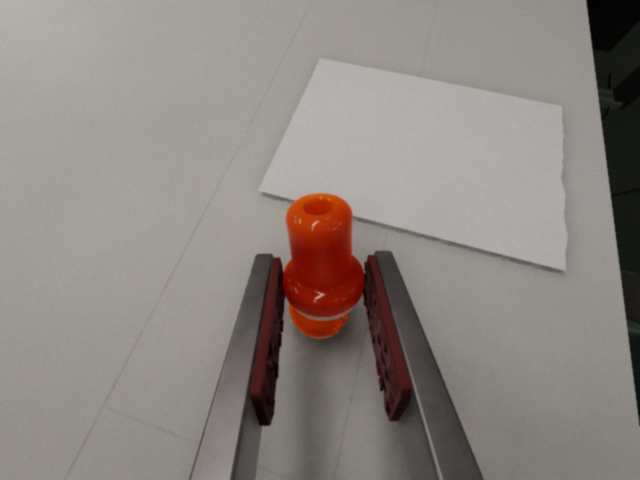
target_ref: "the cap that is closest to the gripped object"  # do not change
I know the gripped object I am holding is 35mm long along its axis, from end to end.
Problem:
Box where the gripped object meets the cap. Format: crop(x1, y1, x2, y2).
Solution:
crop(240, 180, 500, 440)
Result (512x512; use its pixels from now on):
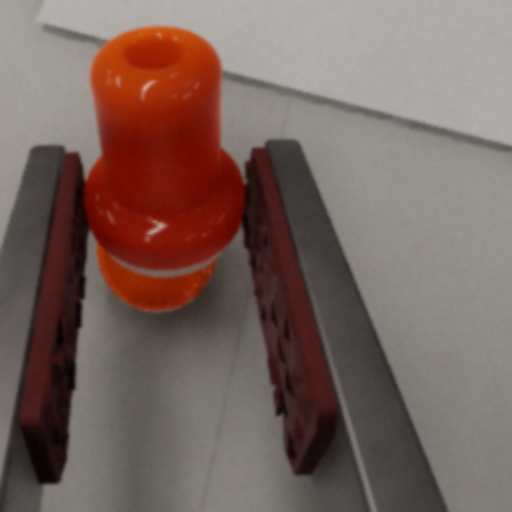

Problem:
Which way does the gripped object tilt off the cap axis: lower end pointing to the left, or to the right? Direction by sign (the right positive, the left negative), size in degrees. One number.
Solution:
3

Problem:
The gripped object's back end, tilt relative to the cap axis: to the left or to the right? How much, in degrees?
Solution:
3° left

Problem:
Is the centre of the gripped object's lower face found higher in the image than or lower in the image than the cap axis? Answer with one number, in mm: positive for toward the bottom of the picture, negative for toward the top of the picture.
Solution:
0

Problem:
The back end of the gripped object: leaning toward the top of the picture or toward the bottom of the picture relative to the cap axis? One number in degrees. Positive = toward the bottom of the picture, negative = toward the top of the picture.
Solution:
-29
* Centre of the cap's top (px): [156, 246]
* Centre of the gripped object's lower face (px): [166, 226]
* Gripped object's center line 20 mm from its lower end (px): [160, 139]
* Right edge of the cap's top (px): [218, 246]
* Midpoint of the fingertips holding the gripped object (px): [165, 185]
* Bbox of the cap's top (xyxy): [96, 187, 217, 310]
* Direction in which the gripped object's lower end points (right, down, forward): [0.06, 0.77, 0.63]

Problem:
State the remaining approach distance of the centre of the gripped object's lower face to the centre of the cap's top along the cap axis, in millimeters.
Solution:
Can't tell exactly when looking along the axis: probably 12 to 24 mm. A side view would help.
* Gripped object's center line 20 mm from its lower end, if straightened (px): [166, 198]
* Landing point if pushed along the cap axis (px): [166, 244]
